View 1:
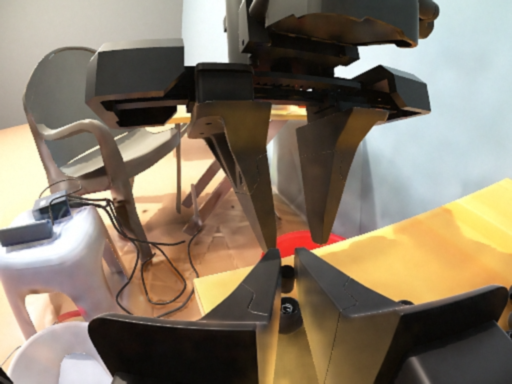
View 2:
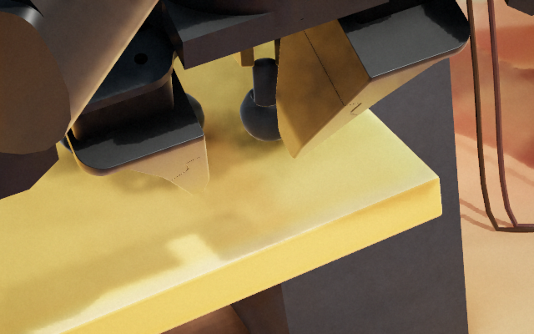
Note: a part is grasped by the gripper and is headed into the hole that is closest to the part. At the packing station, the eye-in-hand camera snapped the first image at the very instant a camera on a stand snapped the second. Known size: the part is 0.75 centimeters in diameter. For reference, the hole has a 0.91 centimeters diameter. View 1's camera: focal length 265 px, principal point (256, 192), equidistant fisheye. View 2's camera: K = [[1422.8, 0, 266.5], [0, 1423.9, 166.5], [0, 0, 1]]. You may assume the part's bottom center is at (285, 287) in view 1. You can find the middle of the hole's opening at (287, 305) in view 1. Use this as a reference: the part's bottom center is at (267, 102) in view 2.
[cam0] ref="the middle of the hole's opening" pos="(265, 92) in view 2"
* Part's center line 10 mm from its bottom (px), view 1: (286, 274)
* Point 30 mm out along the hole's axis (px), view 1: (297, 252)
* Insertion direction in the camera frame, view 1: [-0.05, 0.90, 0.44]
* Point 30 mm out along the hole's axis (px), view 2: (251, 7)
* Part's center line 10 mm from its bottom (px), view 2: (265, 70)
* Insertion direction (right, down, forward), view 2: [0.13, 0.80, 0.59]
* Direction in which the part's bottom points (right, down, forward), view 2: [0.05, 0.91, 0.42]
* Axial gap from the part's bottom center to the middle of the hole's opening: 2.5 mm
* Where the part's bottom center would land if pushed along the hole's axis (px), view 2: (268, 108)
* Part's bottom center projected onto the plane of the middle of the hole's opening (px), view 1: (284, 290)
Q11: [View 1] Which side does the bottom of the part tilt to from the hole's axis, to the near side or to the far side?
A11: Far side
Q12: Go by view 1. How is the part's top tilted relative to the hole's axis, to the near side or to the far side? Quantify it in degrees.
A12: Near side, 13°
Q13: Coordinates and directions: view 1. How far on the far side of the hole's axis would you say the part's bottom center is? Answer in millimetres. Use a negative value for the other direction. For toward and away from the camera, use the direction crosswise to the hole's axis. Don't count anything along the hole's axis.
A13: 8.6
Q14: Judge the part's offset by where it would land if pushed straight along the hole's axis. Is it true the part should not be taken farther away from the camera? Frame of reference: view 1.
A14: Yes
